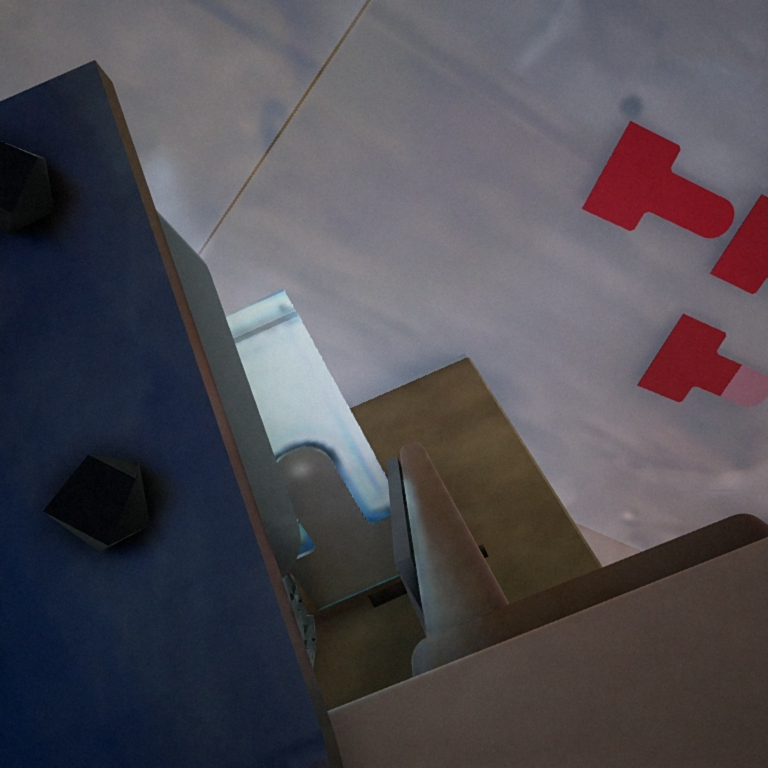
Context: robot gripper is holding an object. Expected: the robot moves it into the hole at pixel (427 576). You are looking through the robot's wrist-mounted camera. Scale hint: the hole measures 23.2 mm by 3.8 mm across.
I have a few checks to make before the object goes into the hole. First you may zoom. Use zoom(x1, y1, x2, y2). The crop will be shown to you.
zoom(40, 308, 500, 768)
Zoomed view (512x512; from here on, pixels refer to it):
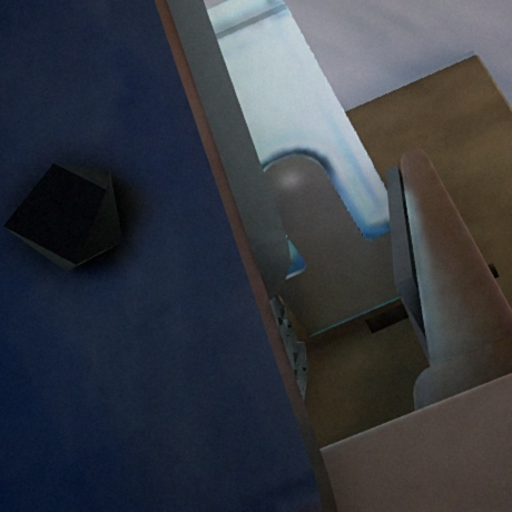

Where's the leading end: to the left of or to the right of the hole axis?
left

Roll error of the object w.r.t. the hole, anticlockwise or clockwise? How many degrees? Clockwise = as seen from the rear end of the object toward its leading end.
1 deg clockwise

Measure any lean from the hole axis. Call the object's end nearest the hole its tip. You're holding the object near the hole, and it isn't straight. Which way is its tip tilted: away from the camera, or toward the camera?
away

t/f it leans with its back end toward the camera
true
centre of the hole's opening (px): (431, 298)
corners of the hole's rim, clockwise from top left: (364, 320), (493, 262), (499, 276), (368, 335)
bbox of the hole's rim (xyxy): [364, 262, 499, 335]
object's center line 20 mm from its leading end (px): (326, 234)
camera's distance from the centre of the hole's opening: 16.2 cm
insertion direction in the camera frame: [0.38, 0.80, 0.47]
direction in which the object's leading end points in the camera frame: [0.33, 0.68, 0.65]
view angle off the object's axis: 39 deg
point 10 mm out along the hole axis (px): (408, 254)
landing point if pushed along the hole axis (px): (379, 319)
